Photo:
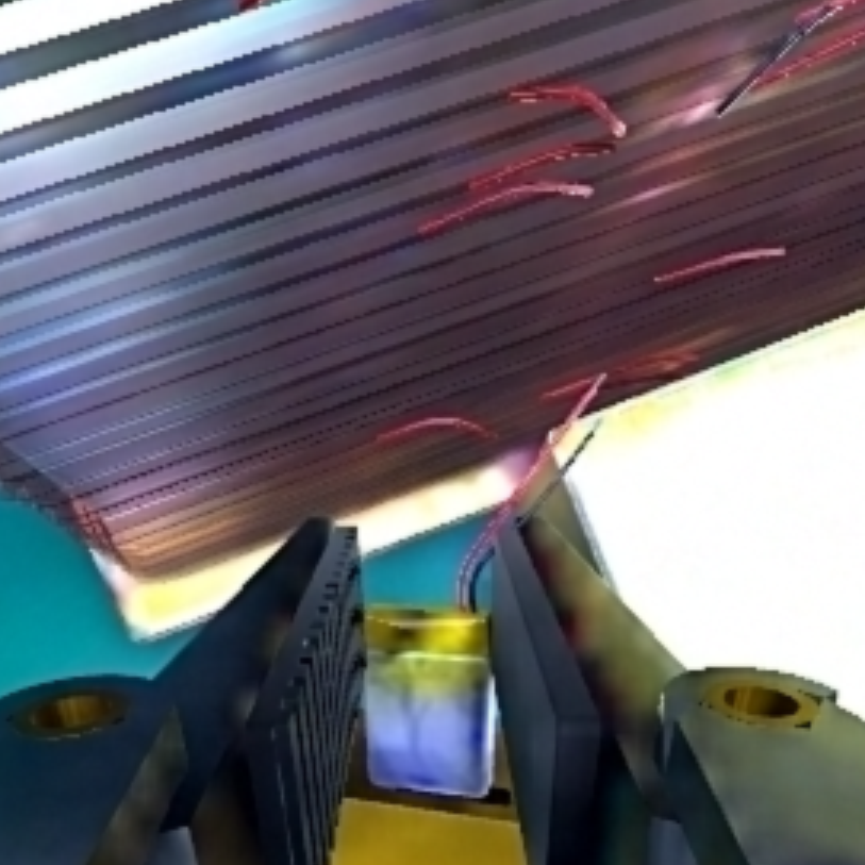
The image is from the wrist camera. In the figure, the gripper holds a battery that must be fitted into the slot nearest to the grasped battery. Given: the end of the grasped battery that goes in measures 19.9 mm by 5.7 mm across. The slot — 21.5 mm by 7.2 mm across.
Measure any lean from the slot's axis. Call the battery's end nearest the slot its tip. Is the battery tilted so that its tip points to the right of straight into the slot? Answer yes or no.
yes
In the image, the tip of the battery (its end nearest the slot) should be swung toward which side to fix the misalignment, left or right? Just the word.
left
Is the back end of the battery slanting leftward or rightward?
It slants leftward.
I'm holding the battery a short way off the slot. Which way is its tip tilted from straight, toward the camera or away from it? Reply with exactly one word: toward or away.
away
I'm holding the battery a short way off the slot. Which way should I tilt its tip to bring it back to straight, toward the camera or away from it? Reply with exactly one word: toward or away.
toward
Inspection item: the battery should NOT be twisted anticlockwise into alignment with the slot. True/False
False
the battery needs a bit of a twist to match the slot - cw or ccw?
ccw
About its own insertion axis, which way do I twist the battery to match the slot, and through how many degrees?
Counterclockwise, through 14 degrees.
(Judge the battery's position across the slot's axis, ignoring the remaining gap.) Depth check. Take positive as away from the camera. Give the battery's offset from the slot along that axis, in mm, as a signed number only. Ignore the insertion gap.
-4
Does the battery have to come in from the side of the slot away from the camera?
No
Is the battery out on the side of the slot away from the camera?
No
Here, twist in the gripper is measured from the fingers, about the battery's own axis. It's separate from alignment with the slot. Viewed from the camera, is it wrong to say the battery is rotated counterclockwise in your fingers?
Yes
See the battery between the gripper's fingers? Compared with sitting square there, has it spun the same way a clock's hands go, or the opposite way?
It has spun the same way as a clock's hands, by 15°.
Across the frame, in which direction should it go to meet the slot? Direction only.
right
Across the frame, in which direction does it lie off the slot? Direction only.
left
